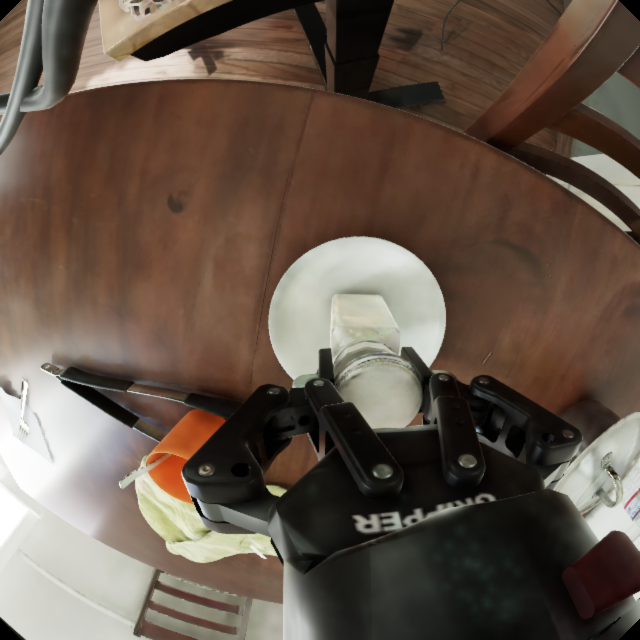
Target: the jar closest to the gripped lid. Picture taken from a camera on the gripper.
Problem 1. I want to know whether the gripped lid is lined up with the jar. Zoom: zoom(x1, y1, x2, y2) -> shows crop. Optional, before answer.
zoom(280, 290, 450, 460)
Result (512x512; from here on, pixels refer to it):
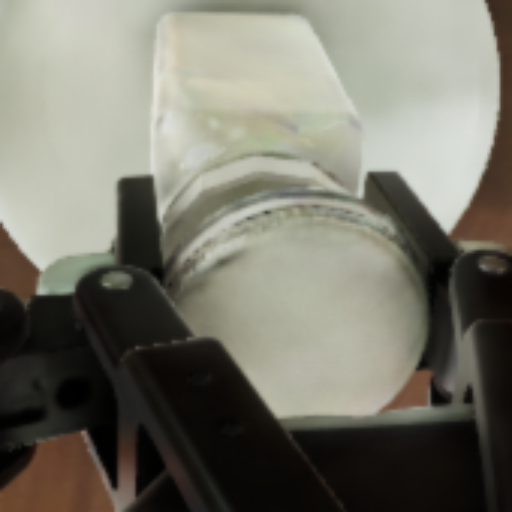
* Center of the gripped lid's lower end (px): (288, 309)
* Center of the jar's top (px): (264, 267)
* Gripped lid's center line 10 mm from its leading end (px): (298, 344)
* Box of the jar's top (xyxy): [157, 172, 367, 353]
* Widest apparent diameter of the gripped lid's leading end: 273 px
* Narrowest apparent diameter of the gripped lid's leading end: 224 px
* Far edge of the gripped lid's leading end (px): (305, 412)
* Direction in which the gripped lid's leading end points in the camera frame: [0.00, -0.32, 0.95]
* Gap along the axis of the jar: 1.74 cm
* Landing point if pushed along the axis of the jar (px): (277, 255)
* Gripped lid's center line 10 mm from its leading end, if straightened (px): (295, 345)

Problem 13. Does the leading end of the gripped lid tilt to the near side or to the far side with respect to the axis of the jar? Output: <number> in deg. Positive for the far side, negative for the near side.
1

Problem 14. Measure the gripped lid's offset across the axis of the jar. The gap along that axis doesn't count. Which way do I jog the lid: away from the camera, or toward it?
away

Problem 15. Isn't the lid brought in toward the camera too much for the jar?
Yes

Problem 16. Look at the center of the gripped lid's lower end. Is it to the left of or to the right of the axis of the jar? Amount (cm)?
0.27 cm right

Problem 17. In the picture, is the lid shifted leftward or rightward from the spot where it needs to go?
It's shifted rightward.

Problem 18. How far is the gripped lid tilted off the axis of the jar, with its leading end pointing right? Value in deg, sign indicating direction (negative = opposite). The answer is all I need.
-3

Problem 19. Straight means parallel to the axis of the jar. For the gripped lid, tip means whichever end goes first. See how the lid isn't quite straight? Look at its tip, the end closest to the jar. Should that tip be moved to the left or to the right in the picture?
Right
